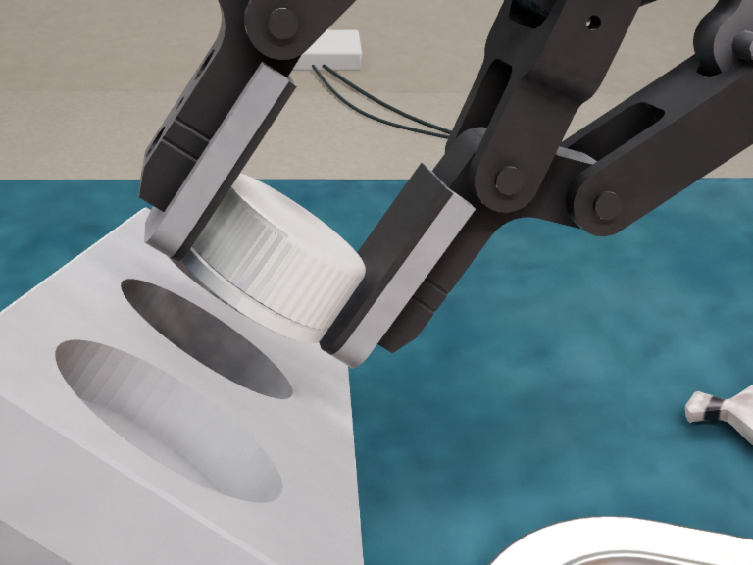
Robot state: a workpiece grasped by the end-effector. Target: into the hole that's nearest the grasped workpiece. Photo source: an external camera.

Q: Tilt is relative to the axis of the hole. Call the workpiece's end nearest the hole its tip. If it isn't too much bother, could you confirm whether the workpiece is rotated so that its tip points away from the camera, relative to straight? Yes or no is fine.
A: Yes
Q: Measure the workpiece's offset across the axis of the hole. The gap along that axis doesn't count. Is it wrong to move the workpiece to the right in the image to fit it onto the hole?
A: Yes
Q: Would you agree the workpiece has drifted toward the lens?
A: Yes
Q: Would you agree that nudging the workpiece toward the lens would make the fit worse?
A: Yes
